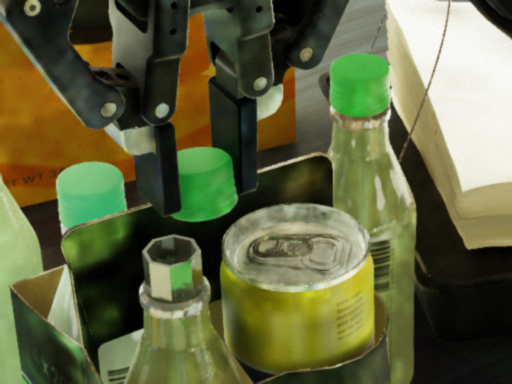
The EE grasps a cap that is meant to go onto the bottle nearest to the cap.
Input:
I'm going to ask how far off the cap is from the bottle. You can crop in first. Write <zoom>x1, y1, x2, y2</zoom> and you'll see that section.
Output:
<zoom>100, 80, 330, 310</zoom>
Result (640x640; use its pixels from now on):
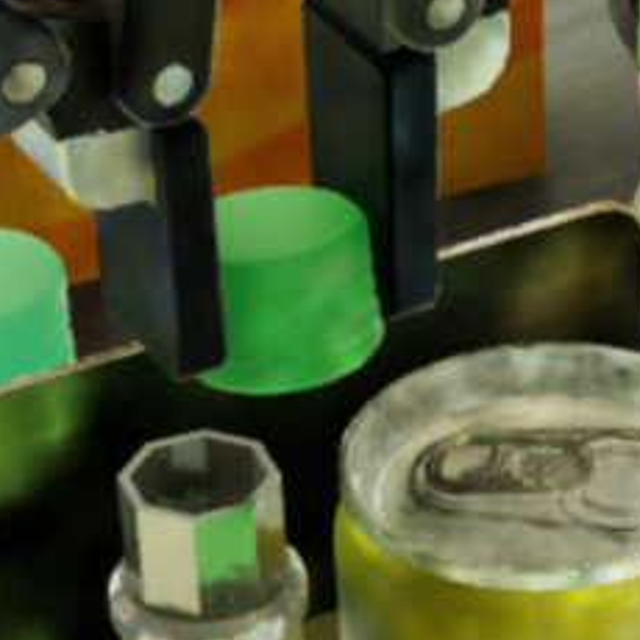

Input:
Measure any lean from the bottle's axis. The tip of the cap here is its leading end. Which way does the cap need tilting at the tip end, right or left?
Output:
Left

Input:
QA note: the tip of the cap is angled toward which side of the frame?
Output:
Right

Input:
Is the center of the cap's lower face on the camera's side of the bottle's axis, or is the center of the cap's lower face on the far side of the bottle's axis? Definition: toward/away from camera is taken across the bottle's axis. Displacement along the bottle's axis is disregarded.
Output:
far side

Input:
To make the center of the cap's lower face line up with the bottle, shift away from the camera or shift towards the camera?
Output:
towards

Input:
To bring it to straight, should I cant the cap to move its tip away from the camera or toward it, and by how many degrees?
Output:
Tip away from the camera, 8.5°
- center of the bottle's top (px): [198, 475]
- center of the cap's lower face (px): [282, 355]
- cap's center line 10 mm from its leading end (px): [272, 282]
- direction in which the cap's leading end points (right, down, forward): [0.11, 0.91, 0.41]

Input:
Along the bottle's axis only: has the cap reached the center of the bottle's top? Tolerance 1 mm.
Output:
no
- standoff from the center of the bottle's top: 15.2 mm
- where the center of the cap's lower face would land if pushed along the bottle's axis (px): [289, 455]
